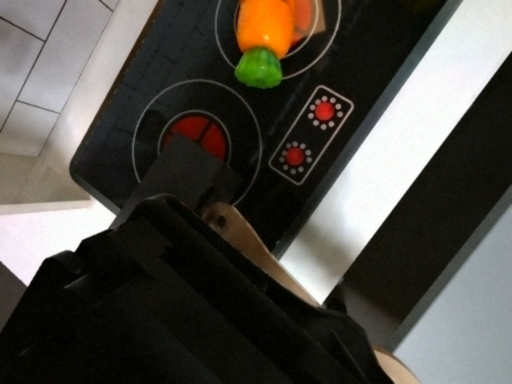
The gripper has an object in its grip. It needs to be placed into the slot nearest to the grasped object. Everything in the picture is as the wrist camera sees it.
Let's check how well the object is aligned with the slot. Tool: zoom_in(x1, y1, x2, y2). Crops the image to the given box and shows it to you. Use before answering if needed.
zoom_in(140, 150, 290, 300)
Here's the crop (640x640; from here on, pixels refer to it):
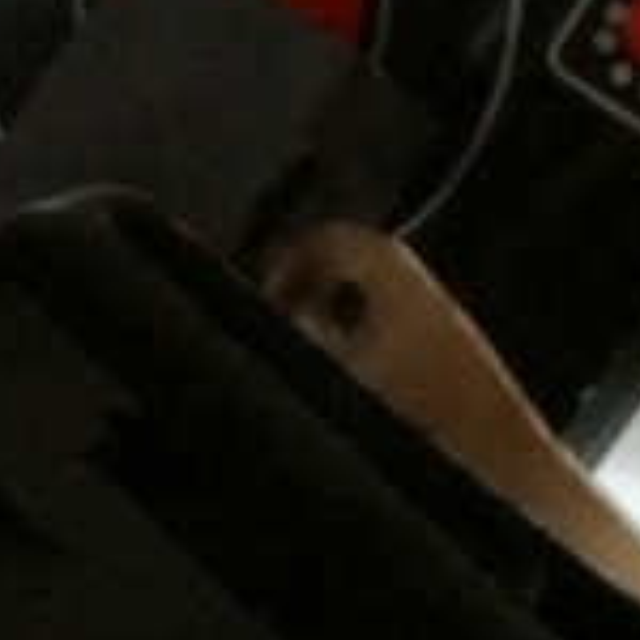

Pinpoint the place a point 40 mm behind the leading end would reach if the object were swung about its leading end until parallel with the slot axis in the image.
(548, 433)

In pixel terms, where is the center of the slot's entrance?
(265, 227)

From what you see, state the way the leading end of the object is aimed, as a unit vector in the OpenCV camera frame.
[-0.68, -0.70, 0.22]

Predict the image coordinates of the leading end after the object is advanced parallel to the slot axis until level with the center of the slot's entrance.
(265, 226)

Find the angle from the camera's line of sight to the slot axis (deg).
72 deg

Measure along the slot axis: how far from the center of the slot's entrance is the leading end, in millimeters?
5.1 mm

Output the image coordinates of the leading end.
(295, 248)

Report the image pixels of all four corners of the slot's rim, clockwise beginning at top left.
(302, 155), (322, 163), (230, 296), (205, 295)

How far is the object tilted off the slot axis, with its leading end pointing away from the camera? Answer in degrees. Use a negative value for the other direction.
1

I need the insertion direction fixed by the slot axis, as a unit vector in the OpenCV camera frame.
[-0.81, -0.56, 0.18]

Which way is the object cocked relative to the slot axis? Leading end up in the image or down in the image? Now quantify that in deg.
up, 11 deg

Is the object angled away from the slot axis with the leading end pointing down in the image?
no

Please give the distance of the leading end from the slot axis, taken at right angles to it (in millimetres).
0.5 mm
